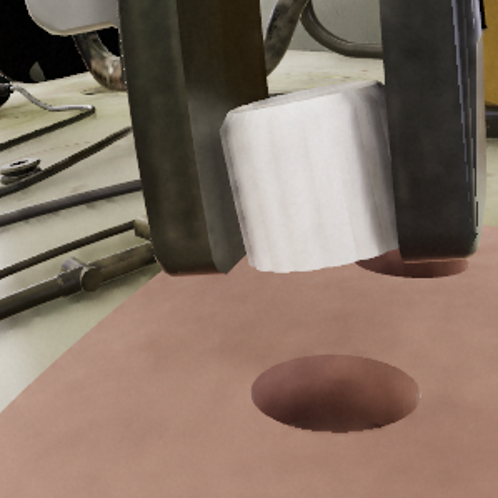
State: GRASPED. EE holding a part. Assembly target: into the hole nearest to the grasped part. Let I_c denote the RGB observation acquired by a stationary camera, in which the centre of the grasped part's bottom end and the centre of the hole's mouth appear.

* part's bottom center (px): x=334, y=242
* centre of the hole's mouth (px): x=335, y=389
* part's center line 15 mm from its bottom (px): x=306, y=104
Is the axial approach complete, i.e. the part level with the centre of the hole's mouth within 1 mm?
no
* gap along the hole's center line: 18.4 mm
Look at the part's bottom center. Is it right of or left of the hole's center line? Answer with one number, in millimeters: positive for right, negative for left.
0.0
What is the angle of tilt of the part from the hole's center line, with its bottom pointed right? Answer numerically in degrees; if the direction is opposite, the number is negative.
12
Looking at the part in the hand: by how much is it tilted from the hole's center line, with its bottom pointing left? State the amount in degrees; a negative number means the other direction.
-12
